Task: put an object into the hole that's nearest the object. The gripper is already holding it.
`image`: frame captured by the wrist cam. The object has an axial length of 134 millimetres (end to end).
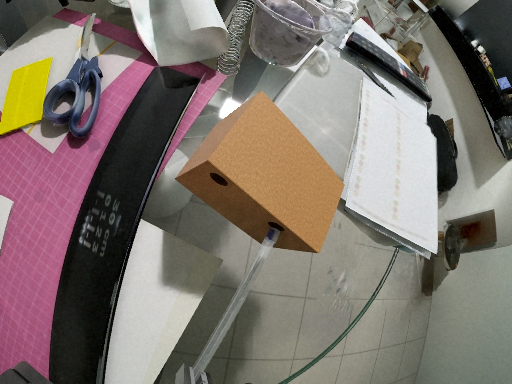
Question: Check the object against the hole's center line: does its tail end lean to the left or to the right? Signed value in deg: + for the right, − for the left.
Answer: 0

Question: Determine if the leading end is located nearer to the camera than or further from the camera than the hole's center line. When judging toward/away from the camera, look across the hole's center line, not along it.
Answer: Further

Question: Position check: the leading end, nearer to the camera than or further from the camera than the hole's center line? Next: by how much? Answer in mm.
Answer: 6.6 mm further
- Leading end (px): (275, 229)
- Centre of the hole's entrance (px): (276, 226)
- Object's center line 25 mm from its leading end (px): (258, 261)
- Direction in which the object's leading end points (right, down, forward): [0.45, -0.79, 0.42]
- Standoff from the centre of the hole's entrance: 0.0 mm
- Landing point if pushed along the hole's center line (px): (275, 229)
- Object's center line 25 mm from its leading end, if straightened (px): (258, 261)
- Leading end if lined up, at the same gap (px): (276, 226)
